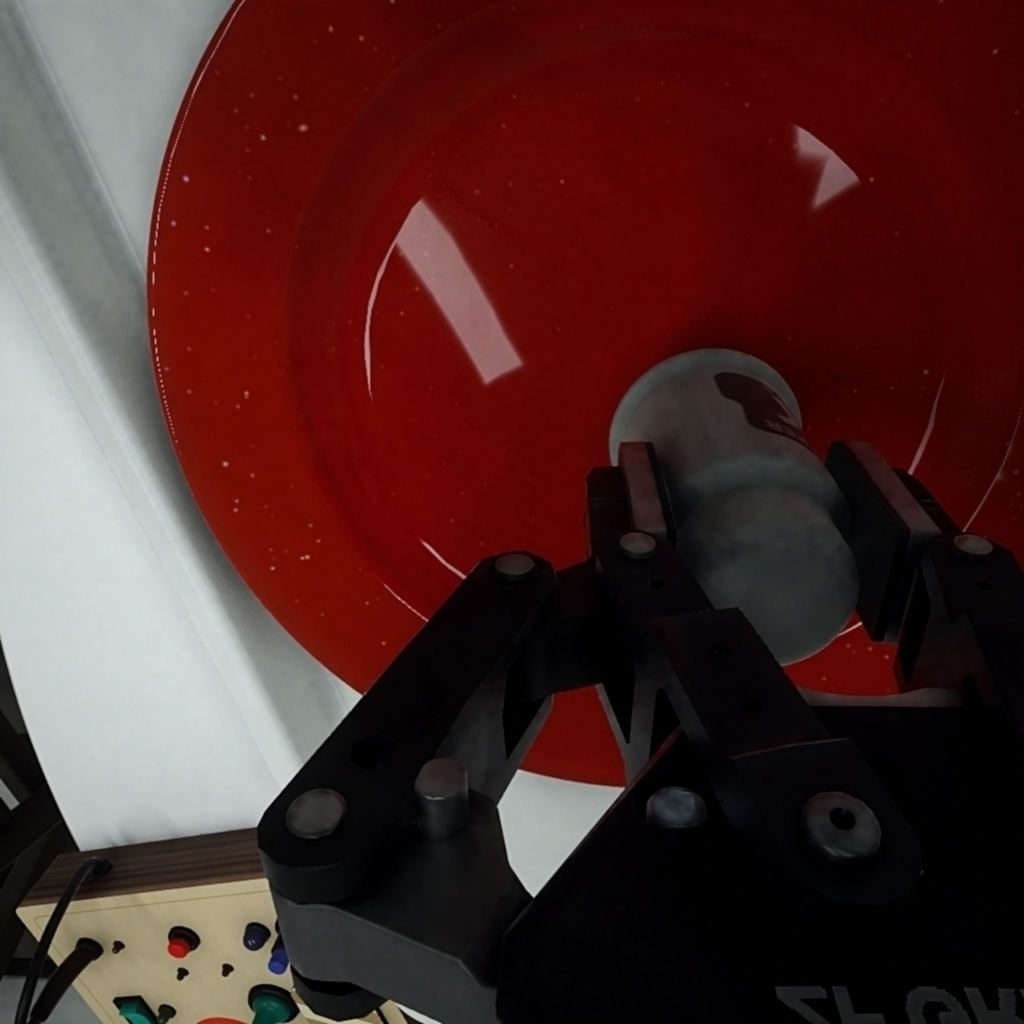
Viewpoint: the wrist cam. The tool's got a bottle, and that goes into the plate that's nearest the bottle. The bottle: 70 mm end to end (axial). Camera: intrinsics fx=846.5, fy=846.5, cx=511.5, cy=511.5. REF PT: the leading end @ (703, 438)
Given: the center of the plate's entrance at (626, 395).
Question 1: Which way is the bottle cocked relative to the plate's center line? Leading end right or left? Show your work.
Leading end at (703, 438)
50 mm back along its center line: (747, 546)
If it were straight, that would be at (714, 536)
The difference has a component of 34.1 px right
At about 5.52 px/mm, that's 34.1 / 5.52 = 6.2 mm
Its tail end leans asin(6.2 / 50) = 7° that way, so its leading end points left
So: left
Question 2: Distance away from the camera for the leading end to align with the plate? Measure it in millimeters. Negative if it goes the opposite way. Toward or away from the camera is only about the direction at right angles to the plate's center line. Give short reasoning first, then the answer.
Leading end at (703, 438), plate at (626, 395)
Gap along the axis ≈ 24.7 mm
Pushed straight in, it lands at (699, 403)
Its miss has a component of 9.5 px away from the camera
Scale that way ≈ 3.59 px/mm
Offset = 9.5 / 3.59 = 2.6 mm
So: -2.6
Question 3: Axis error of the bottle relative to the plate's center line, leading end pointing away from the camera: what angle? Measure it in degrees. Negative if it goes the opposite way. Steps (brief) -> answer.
Leading end at (703, 438)
50 mm back along its center line: (747, 546)
If it were straight, that would be at (714, 536)
The difference has a component of 10.8 px away from the camera
At about 4.72 px/mm, that's 10.8 / 4.72 = 2.3 mm
Its tail end leans asin(2.3 / 50) = 3° that way, so its leading end points towards the camera
So: -3
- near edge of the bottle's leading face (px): (706, 347)
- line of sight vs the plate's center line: 19 degrees
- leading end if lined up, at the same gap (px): (623, 428)
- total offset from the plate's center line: 19.1 mm
